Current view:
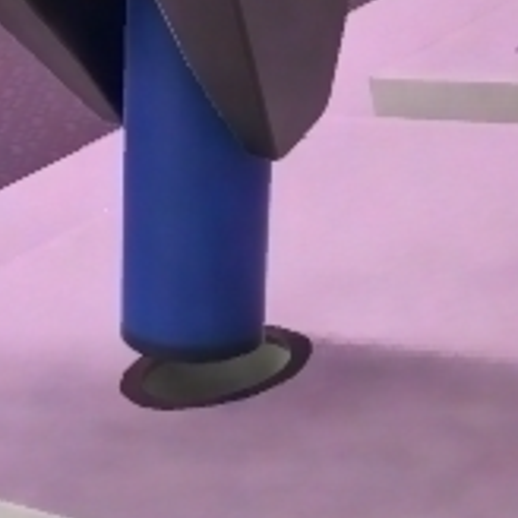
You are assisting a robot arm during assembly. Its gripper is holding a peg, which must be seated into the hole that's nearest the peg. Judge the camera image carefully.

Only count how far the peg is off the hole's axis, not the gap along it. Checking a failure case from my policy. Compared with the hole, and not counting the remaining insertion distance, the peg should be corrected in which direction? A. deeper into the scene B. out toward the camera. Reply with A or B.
B

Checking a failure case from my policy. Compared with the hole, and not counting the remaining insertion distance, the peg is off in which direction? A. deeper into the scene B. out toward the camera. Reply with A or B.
A

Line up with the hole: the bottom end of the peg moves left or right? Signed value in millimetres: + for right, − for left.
1.9

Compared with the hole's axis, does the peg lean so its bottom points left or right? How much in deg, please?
left, 13.2°

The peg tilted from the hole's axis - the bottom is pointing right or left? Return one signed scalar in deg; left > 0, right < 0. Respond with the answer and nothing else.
13.2

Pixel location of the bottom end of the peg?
(191, 339)

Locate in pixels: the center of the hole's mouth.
(215, 366)

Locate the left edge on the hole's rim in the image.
(139, 382)

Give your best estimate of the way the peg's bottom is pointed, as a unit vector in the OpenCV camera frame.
[0.01, 0.93, 0.37]

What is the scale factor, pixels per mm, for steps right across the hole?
9.0

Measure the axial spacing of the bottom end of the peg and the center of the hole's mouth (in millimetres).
2.8 mm

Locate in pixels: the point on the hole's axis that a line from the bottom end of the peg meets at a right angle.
(210, 343)

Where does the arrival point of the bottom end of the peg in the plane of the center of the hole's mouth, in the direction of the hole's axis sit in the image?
(196, 361)
